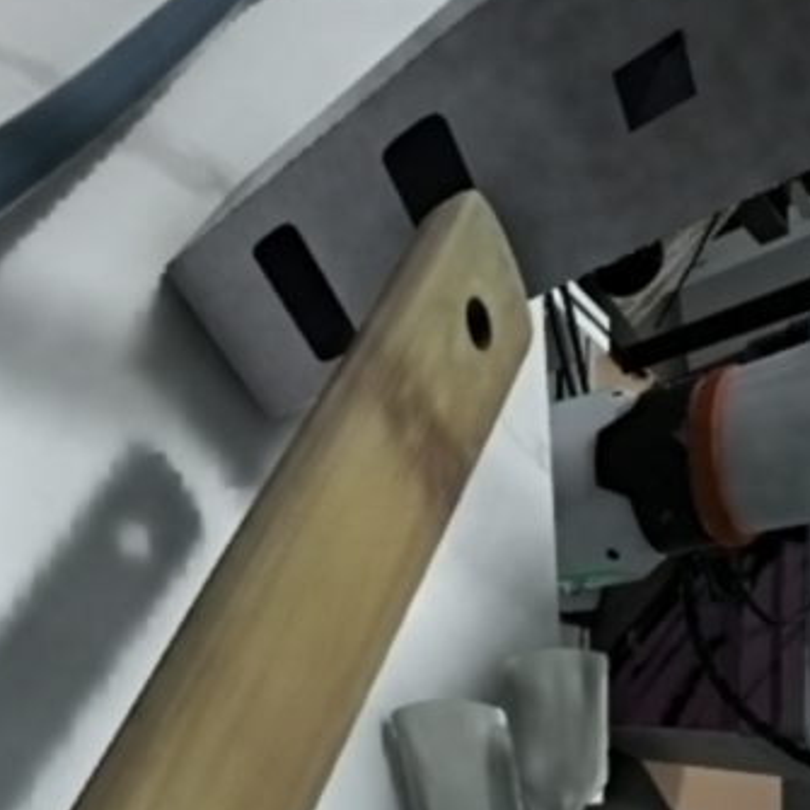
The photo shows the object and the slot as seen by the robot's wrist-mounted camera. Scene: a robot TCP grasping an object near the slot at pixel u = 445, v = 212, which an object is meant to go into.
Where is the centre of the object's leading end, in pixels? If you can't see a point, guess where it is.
(487, 263)
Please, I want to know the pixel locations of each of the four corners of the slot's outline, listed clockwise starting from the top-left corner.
(377, 151), (439, 104), (510, 269), (450, 300)
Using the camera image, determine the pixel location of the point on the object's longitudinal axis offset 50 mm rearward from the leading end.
(373, 475)
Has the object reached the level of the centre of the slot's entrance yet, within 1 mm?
no
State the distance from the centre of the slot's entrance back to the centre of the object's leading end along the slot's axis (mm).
19 mm
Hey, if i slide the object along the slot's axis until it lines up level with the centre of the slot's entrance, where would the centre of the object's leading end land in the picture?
(521, 201)
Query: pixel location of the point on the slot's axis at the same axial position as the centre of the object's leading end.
(408, 270)
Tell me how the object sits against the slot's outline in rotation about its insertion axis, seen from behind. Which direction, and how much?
Clockwise, 2 degrees
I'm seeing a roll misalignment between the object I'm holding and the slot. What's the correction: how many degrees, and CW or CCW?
2° CCW
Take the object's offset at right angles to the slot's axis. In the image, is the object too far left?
No
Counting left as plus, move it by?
10 mm
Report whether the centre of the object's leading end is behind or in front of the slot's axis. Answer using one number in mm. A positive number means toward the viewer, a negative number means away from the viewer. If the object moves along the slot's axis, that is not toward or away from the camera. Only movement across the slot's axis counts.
7
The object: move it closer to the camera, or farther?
Farther
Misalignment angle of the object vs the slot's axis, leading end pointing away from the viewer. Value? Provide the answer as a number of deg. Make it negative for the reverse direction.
0
